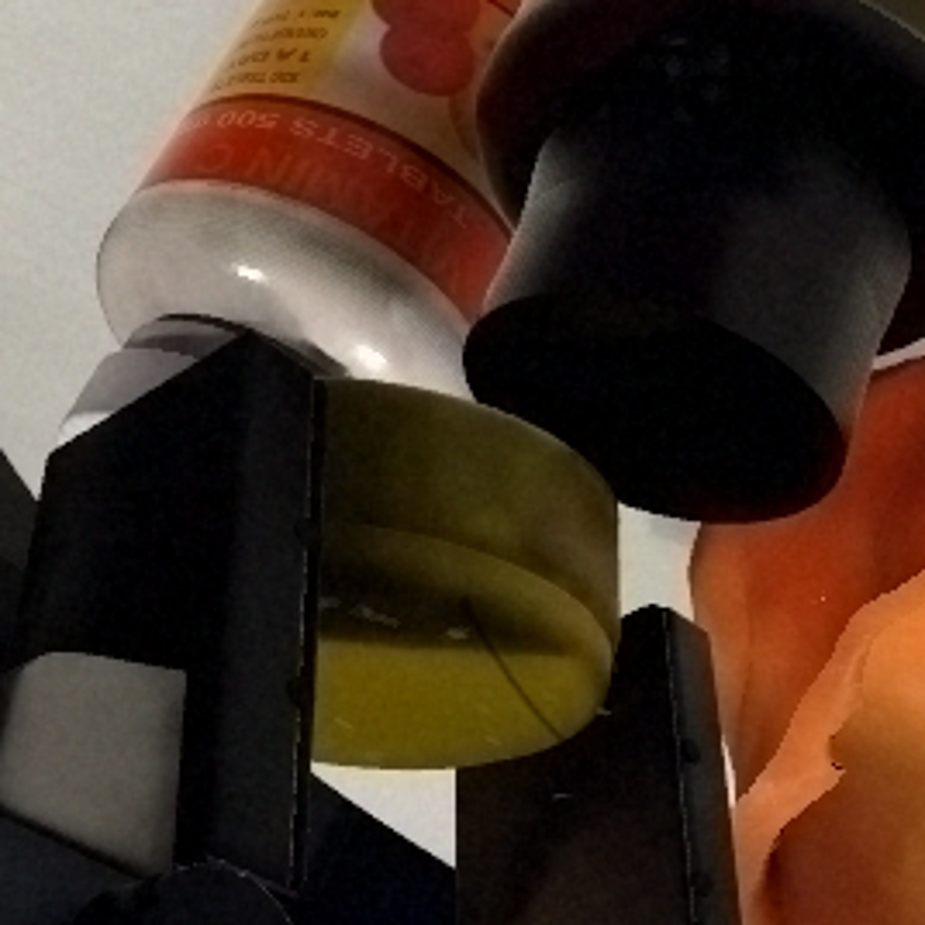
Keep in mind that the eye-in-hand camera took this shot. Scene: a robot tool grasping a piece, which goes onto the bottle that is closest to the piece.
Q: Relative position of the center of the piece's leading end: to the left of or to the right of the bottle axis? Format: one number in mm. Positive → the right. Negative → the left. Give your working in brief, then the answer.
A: Leading end at [360, 511], bottle at [649, 417]
Gap along the axis ≈ 16.9 mm
Pushed straight on, it lands at [443, 342]
Its miss has a component of 219.7 px to the left
Scale that way ≈ 12.16 px/mm
Offset = 219.7 / 12.16 = 18.1 mm
Final answer: -18.1
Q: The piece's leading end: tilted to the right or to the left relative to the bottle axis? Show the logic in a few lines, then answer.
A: Leading end at [360, 511]
10 mm back along its center line: [342, 626]
If it were straight, that would be at [306, 618]
The difference has a component of 37.0 px to the right
At about 13.37 px/mm, that's 37.0 / 13.37 = 2.8 mm
Its back end leans asin(2.8 / 10) = 16° that way, so its leading end points to the left
Final answer: left
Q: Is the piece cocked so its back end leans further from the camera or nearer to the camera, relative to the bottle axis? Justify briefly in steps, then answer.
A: If it were straight, the piece would be seen about 67° from end-on
It's seen about 63° from end-on
Its back end leans 67 - 63 = 4° nearer to the camera, so its leading end points further from the camera
Final answer: nearer
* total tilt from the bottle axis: 16 degrees
